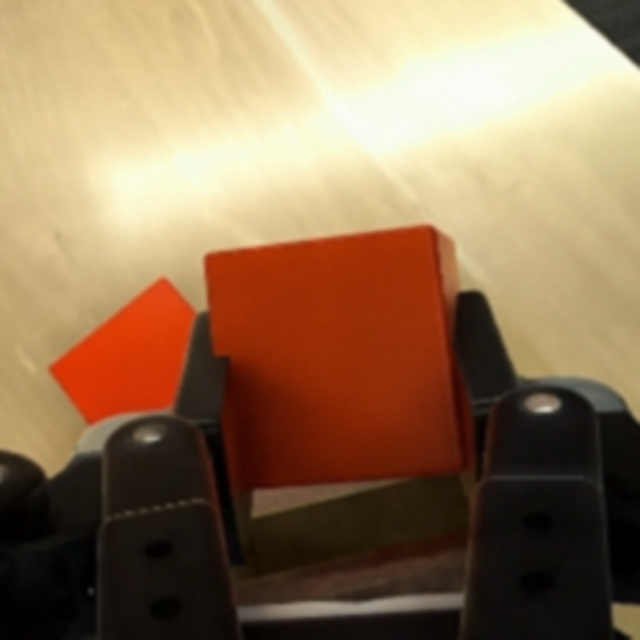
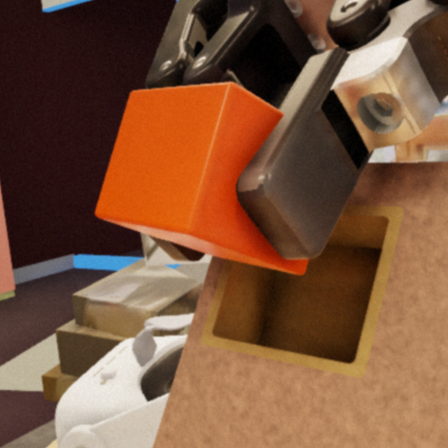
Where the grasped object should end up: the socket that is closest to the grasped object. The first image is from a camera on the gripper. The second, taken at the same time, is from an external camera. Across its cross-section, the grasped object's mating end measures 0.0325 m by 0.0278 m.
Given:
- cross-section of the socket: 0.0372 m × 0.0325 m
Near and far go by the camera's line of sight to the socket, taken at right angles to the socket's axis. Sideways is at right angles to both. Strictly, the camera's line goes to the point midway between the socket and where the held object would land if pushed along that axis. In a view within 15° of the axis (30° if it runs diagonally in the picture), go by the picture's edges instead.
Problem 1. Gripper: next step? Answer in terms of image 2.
Swing the grasped object's rear end 11 deg up in the image and 4 deg towards the camera, pivoting on its leading end. Twist it 7 deg counterclockwise, as seen from its rear end. Shift the grasped object 9.2 mm down in the image and 11.1 mm towards the camera. Then slide it straight in.
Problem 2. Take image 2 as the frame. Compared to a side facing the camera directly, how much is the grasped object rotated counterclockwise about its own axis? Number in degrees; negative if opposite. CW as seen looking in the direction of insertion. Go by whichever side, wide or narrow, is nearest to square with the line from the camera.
12
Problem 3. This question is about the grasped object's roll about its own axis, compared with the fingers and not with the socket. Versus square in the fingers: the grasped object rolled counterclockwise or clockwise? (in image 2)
clockwise
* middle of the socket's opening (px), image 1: [346, 522]
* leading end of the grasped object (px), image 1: [360, 471]
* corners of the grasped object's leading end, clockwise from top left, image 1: [225, 493], [273, 468], [482, 451], [466, 474]
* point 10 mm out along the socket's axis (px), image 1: [328, 460]
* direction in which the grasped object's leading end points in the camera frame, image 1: [0.11, 0.98, -0.14]
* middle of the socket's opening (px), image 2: [295, 279]
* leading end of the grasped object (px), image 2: [268, 205]
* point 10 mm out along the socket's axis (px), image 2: [273, 263]
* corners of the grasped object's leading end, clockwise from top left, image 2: [235, 145], [342, 147], [306, 277], [204, 254]
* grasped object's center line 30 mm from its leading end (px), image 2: [166, 159]
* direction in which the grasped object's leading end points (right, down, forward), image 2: [0.72, 0.24, 0.65]
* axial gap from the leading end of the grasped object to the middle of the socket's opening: 10.3 mm
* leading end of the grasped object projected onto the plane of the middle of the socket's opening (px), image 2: [290, 224]
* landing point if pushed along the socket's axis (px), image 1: [380, 541]
